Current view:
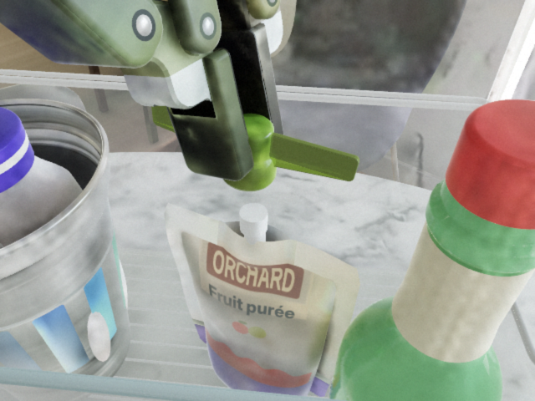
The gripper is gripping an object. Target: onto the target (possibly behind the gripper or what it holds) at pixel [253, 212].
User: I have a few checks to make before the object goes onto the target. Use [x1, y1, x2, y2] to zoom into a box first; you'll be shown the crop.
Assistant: [150, 110, 300, 260]
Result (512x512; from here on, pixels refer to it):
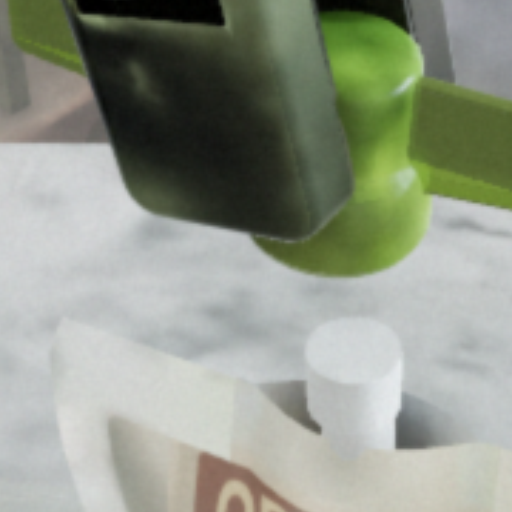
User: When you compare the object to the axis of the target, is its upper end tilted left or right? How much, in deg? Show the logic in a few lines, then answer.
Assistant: Leading end at (332,226)
20 mm back along its center line: (347,53)
If it were straight, that would be at (329,45)
The difference has a component of 17.8 px right
At about 11.62 px/mm, that's 17.8 / 11.62 = 1.5 mm
Its upper end leans asin(1.5 / 20) = 4° that way, so its leading end points left
=> Right, 4°
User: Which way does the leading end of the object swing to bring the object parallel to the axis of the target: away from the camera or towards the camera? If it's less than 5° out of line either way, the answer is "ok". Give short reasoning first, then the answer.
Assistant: Leading end at (332,226)
20 mm back along its center line: (347,53)
If it were straight, that would be at (329,45)
The difference has a component of 7.1 px towards the camera
At about 6.33 px/mm, that's 7.1 / 6.33 = 1.1 mm
Its upper end leans asin(1.1 / 20) = 3° that way, so its leading end points away from the camera
=> ok
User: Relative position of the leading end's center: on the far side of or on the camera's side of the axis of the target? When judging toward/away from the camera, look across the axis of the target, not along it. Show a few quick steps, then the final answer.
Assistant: Leading end at (332,226), target at (353,349)
Gap along the axis ≈ 14.6 mm
Pushed straight on, it lands at (334,339)
Its miss has a component of 10.9 px away from the camera
Scale that way ≈ 6.81 px/mm
Offset = 10.9 / 6.81 = 1.6 mm
=> Far side
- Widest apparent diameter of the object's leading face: 179 px
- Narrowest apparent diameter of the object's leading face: 120 px
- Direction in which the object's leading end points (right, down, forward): [-0.09, 0.70, 0.71]
